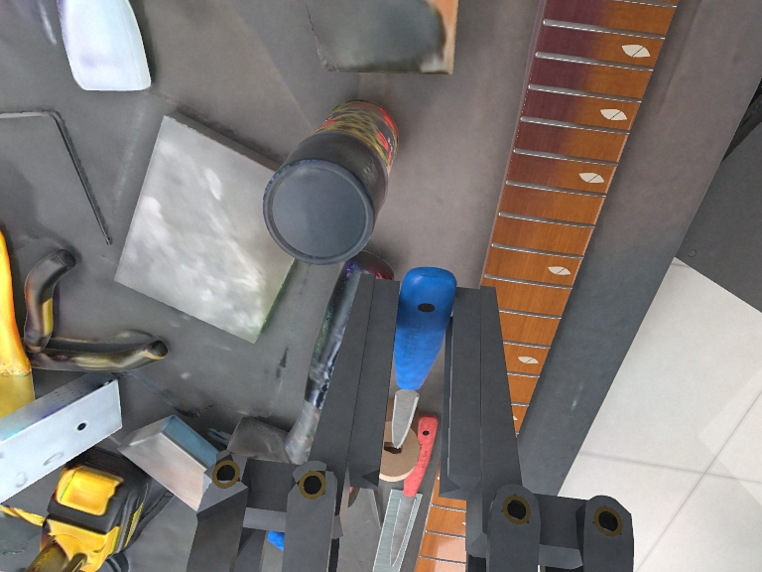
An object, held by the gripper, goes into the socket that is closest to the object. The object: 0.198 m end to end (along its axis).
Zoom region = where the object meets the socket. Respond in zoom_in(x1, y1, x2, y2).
zoom_in(330, 380, 430, 480)
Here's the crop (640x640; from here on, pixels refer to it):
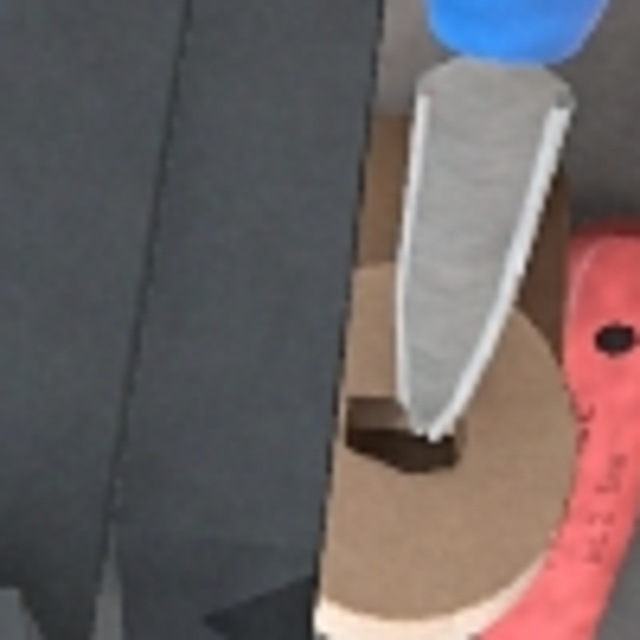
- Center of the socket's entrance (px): (404, 436)
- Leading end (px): (427, 431)
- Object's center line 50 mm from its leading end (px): (457, 284)
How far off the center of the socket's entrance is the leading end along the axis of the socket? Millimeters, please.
Hard to tell when looking along the axis: about 0 to 12 mm. A look from the side would help.
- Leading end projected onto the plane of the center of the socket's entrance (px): (425, 440)
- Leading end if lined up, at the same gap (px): (405, 427)
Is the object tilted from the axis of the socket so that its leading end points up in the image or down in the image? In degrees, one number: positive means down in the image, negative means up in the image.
3
